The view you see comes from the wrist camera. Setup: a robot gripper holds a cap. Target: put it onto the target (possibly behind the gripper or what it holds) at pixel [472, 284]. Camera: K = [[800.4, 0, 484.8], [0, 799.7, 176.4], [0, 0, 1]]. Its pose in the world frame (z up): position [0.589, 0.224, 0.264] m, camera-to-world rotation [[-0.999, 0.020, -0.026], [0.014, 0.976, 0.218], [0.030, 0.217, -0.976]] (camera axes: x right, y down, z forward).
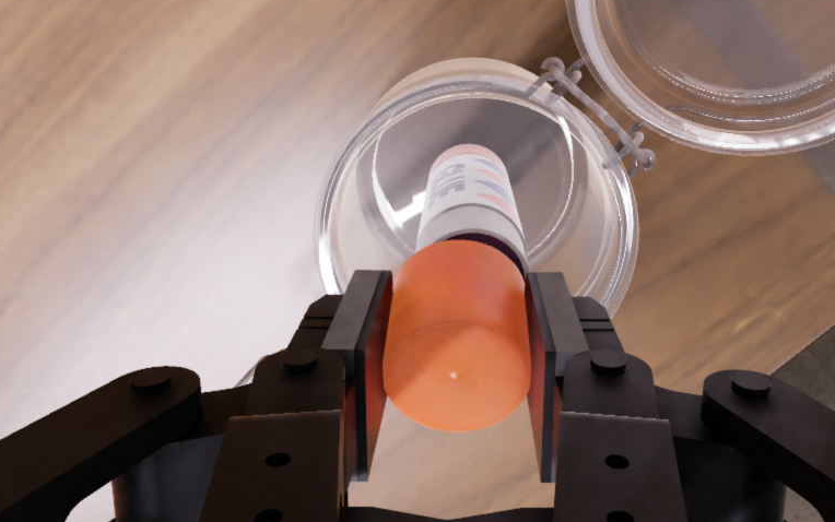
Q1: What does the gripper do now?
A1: Swing the cap's rear end 15.1° nearer to the camera, pivoting on its leading end. Move the cap 2.7 mm to the right and 0.5 mm further from the camera. Then guide it straight on.
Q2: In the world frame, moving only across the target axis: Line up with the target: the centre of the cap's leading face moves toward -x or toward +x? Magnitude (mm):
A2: -x, 2.7 mm
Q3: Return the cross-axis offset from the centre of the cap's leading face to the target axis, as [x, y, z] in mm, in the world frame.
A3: [-2.7, 0.5, 0.0]
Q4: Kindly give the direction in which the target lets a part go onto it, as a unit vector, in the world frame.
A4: [0.00, 0.00, -1.00]
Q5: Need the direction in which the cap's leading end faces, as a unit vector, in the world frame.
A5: [-0.02, -0.26, -0.97]
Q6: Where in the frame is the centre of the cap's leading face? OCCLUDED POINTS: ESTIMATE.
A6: (459,296)
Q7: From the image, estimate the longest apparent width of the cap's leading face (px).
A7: 133 px
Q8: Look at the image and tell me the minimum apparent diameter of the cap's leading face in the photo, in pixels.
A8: 108 px
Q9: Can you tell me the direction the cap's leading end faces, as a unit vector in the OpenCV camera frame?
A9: [-0.01, -0.46, 0.89]
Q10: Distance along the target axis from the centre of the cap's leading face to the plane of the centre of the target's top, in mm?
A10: 7.7 mm
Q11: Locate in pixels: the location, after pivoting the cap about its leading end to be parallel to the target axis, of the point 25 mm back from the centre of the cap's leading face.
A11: (459,348)
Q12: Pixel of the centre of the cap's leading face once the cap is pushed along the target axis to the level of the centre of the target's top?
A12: (459,282)
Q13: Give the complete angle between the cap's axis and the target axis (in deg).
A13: 15.1°
